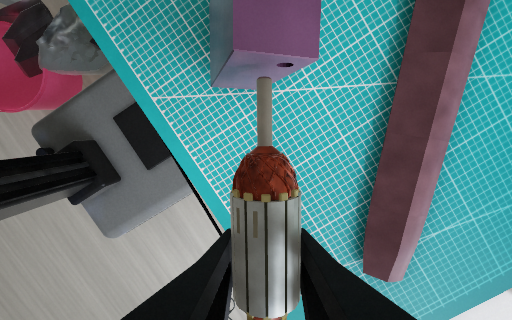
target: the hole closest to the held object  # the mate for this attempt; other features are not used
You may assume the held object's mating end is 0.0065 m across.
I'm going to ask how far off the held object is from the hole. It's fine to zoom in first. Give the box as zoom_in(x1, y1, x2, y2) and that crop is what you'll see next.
zoom_in(190, 30, 320, 160)
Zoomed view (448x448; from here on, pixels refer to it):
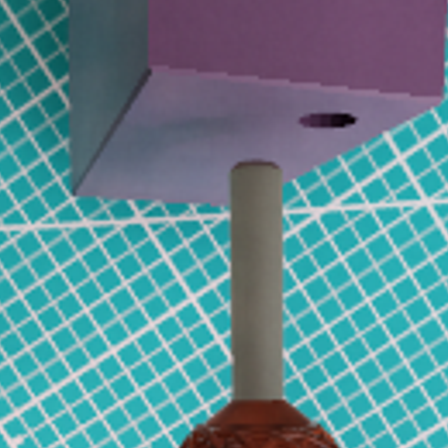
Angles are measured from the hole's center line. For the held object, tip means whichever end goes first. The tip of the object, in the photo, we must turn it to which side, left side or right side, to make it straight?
right
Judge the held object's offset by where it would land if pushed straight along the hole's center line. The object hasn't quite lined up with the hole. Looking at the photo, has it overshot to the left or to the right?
It has overshot to the left.
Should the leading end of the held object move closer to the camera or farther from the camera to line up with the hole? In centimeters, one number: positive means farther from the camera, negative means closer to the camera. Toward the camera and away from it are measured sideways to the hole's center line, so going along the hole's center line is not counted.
+0.27
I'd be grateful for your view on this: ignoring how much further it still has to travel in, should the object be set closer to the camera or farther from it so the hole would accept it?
farther
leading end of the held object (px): (255, 164)
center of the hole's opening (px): (327, 120)
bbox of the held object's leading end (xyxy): [228, 158, 282, 171]
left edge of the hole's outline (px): (297, 121)
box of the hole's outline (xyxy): [298, 112, 356, 128]
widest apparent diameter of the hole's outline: 59 px
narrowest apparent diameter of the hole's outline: 16 px
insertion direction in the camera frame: [0.01, -0.99, -0.14]
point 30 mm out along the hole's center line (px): (320, 365)
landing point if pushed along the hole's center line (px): (256, 115)
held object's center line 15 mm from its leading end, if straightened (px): (253, 290)
